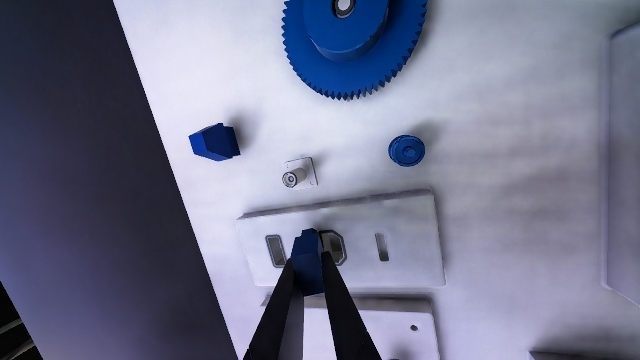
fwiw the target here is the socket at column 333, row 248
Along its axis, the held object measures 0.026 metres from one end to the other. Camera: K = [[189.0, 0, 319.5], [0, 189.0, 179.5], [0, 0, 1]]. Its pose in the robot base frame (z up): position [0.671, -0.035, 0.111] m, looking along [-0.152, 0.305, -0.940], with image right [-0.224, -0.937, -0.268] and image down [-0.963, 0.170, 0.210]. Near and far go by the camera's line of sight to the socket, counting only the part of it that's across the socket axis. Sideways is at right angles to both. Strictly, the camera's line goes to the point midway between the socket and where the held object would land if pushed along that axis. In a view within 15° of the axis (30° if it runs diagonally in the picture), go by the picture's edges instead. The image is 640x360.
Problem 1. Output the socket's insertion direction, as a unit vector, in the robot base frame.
[0.00, 0.00, -1.00]
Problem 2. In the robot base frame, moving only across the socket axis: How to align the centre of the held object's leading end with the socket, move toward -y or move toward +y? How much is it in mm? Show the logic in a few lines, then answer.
Move to the right ≈ 12.0 mm, along [-0.58, -0.81, 0.00]
Move away from the viewer ≈ -0.4 mm, along [-0.81, 0.58, 0.00]
y: 12.0 × -0.81 + -0.4 × 0.58 = -10.0 mm
So: 10.0 mm -y
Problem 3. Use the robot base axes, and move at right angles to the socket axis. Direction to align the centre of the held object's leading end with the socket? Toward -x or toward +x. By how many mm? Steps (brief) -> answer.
Move to the right ≈ 12.0 mm, along [-0.58, -0.81, 0.00]
Move away from the viewer ≈ -0.4 mm, along [-0.81, 0.58, 0.00]
x: 12.0 × -0.58 + -0.4 × -0.81 = -6.6 mm
So: 6.6 mm -x
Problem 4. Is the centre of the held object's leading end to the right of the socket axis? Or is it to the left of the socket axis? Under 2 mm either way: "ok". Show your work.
Leading end at [312, 241], socket at [333, 248]
Gap along the axis ≈ 2.9 mm
Pushed straight in, it lands at [314, 238]
Its miss has a component of 21.0 px to the left
Scale that way ≈ 1.75 px/mm
Offset = 21.0 / 1.75 = 12.0 mm
So: Left
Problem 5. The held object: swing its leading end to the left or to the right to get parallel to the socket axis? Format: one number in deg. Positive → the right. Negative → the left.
+15
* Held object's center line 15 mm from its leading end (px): [311, 258]
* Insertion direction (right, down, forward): [0.27, -0.21, 0.94]
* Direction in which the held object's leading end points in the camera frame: [0.00, -0.24, 0.97]
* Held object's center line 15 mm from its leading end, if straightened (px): [303, 257]
